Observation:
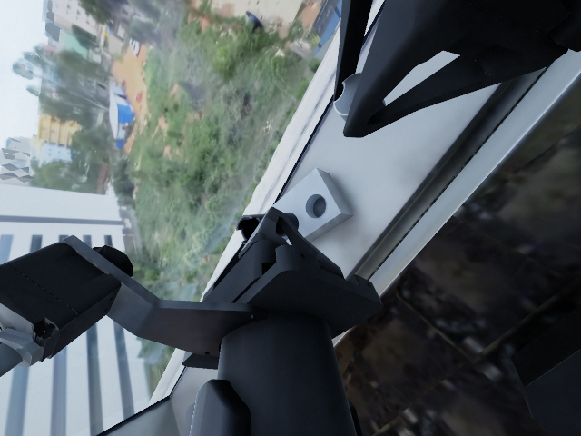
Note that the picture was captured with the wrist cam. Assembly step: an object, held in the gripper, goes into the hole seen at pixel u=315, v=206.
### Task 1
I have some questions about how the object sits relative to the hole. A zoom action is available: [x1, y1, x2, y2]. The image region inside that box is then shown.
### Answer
[200, 160, 350, 310]
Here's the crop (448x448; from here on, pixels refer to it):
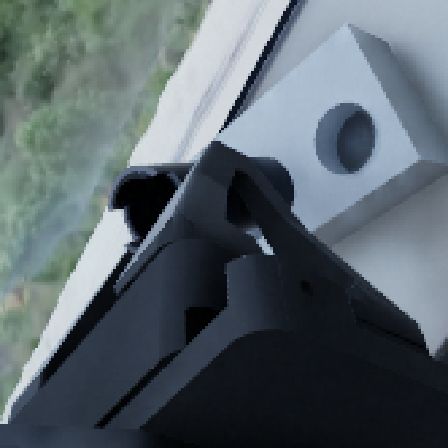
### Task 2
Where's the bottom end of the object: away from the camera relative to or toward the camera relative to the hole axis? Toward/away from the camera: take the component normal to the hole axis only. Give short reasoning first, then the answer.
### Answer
Leading end at [266, 191], hole at [344, 138]
Gap along the axis ≈ 13.9 mm
Pushed straight in, it lands at [290, 193]
Its miss has a component of 45.6 px away from the camera
Scale that way ≈ 2.34 px/mm
Offset = 45.6 / 2.34 = 19.5 mm
Answer: away
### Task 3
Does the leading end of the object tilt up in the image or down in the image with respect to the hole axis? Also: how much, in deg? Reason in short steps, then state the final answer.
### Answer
Leading end at [266, 191]
50 mm back along its center line: [167, 206]
If it were straight, that would be at [153, 182]
The difference has a component of 20.2 px down in the image
At about 3.62 px/mm, that's 20.2 / 3.62 = 5.6 mm
Its rear end leans asin(5.6 / 50) = 6° that way, so its leading end points up in the image
Answer: up, 6°
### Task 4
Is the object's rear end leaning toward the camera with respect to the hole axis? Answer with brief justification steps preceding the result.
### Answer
Leading end at [266, 191]
50 mm back along its center line: [167, 206]
If it were straight, that would be at [153, 182]
The difference has a component of 15.3 px toward the camera
At about 2.4 px/mm, that's 15.3 / 2.4 = 6.4 mm
Its rear end leans asin(6.4 / 50) = 7° that way, so its leading end points away from the camera
Answer: yes
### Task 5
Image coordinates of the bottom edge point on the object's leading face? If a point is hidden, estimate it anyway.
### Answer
[263, 225]
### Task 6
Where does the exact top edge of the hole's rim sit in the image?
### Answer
[349, 102]
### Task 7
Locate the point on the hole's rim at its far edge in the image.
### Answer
[314, 135]
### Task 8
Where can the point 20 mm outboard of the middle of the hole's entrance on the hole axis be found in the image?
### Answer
[310, 131]
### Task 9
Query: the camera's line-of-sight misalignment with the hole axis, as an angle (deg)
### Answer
33°
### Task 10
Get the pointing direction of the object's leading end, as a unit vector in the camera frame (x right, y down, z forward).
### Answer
[0.54, -0.06, 0.84]
